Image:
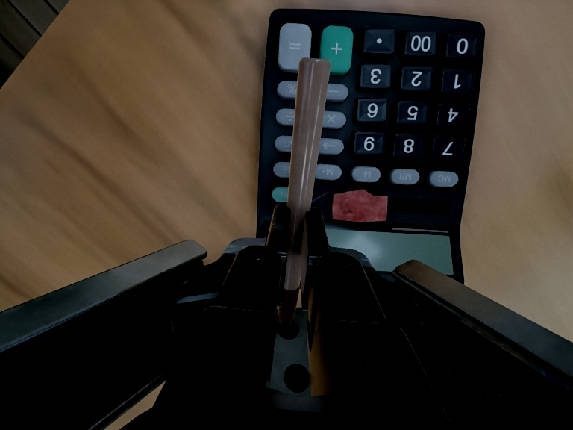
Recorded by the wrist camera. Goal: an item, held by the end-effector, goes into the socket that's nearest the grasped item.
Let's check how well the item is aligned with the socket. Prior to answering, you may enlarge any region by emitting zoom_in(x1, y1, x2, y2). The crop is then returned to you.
zoom_in(240, 270, 340, 370)
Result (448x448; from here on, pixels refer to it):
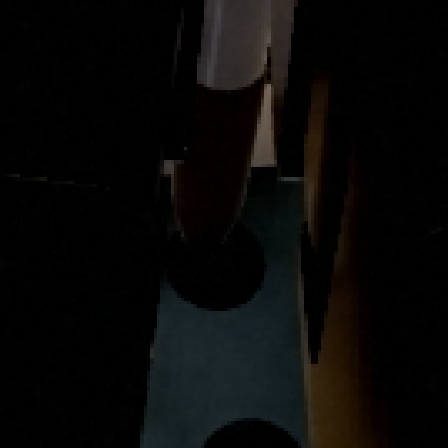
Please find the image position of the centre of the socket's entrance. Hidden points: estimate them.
(214, 261)
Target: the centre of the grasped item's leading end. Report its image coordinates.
(201, 248)
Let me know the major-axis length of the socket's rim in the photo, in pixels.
103 px
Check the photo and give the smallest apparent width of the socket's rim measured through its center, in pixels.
91 px
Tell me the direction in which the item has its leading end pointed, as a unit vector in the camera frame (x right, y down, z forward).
[-0.07, 0.85, 0.52]
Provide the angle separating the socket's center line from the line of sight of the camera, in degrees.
34°
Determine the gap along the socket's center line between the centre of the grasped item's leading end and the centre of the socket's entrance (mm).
2.1 mm
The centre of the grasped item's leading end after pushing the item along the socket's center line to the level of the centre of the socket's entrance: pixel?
(200, 259)
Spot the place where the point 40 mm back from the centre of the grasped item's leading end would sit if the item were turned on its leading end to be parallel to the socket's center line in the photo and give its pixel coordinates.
(229, 18)
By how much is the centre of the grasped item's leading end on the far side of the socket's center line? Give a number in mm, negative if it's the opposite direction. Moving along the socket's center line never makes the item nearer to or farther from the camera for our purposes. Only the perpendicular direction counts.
0.0
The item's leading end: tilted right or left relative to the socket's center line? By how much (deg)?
0°
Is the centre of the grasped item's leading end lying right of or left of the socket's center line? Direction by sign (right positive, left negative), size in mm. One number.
-1.8
